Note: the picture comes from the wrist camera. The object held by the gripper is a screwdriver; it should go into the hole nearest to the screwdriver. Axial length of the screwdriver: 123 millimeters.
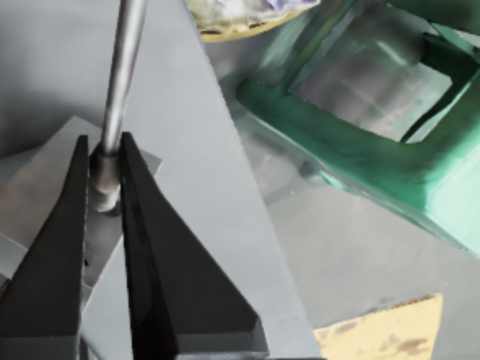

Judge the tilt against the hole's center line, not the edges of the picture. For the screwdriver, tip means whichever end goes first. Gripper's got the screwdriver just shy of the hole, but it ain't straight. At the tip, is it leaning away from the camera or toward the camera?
Away
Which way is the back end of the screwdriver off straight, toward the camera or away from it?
Toward the camera, by 21°.
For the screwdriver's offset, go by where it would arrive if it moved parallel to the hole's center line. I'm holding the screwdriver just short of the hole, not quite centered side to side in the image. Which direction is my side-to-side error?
Leftward.
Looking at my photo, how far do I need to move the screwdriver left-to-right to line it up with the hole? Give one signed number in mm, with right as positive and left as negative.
+4.0 mm
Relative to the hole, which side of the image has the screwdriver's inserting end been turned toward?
Right
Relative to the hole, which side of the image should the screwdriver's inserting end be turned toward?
Left
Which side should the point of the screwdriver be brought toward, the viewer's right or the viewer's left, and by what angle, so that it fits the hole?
The viewer's left, 3°
